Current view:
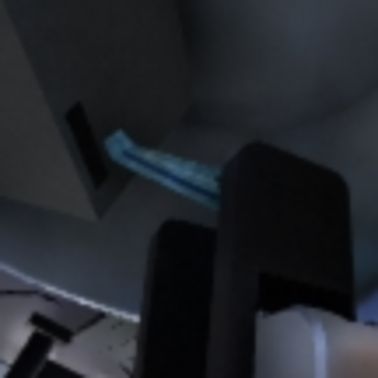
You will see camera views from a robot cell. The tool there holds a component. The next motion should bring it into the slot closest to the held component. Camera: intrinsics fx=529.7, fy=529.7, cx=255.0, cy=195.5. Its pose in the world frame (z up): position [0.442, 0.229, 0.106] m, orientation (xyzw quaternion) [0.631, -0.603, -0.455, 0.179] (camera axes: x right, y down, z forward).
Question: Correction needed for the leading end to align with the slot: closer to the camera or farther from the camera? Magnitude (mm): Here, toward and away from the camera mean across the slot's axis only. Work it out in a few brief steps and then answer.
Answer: Leading end at [106, 143], slot at [88, 147]
Gap along the axis ≈ 2.8 mm
Pushed straight in, it lands at [95, 140]
Its miss has a component of 5.4 px farther from the camera
Scale that way ≈ 3.0 px/mm
Offset = 5.4 / 3.0 = 1.8 mm
So: 1.8 mm closer
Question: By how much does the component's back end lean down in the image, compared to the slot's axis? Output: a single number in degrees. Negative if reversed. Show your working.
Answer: Leading end at [106, 143]
50 mm back along its center line: [325, 237]
If it were straight, that would be at [339, 192]
The difference has a component of 46.7 px down in the image
At about 5.56 px/mm, that's 46.7 / 5.56 = 8.4 mm
Its back end leans asin(8.4 / 50) = 10° that way, so its leading end points up in the image
So: 10
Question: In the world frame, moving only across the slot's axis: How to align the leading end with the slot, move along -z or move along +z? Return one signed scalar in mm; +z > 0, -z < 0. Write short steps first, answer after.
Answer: Move down in the image ≈ 1.7 mm, along [-0.58, 0.00, 0.82]
Move farther from the camera ≈ -1.8 mm, along [-0.82, 0.00, -0.58]
z: 1.7 × 0.82 + -1.8 × -0.58 = 2.4 mm
So: 2.4
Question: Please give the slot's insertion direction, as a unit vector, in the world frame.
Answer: [0.00, 1.00, 0.00]
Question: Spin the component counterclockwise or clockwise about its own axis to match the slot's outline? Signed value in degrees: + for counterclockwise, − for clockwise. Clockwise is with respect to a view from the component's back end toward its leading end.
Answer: 4
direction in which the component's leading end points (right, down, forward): [-0.88, -0.37, 0.30]
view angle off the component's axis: 56°
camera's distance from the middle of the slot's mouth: 11.6 cm
